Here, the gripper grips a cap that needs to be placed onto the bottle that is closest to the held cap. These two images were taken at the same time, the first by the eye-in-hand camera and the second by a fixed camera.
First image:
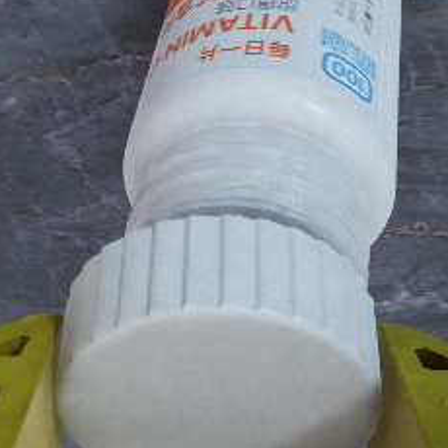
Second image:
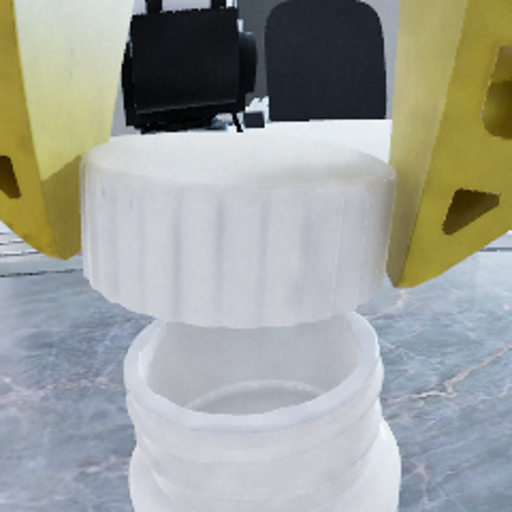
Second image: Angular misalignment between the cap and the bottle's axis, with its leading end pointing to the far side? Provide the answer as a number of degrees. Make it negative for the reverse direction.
0
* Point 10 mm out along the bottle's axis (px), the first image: (230, 343)
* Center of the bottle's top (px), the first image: (239, 289)
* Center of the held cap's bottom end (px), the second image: (234, 257)
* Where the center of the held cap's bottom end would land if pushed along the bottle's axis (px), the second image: (241, 325)
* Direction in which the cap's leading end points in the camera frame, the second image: [-0.10, 0.90, 0.41]
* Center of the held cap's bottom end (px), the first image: (219, 322)

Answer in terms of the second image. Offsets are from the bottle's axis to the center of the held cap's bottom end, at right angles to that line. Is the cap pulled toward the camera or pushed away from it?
pushed

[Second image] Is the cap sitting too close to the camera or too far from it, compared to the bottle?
Too far
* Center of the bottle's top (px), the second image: (249, 344)
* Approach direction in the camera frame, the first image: [0.17, -0.69, 0.70]
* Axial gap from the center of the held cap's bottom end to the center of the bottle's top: 11 mm
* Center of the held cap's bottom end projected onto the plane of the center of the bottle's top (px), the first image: (229, 262)
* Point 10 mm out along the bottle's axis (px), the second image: (242, 278)

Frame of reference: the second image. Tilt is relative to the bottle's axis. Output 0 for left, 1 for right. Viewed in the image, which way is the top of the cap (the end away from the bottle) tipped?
1

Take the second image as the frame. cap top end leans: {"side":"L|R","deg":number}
{"side":"R","deg":7}

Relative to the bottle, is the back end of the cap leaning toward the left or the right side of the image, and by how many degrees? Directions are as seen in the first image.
Toward the right side, 7 degrees

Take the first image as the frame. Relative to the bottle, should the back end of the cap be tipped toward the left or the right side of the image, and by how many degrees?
Toward the left side, 7 degrees
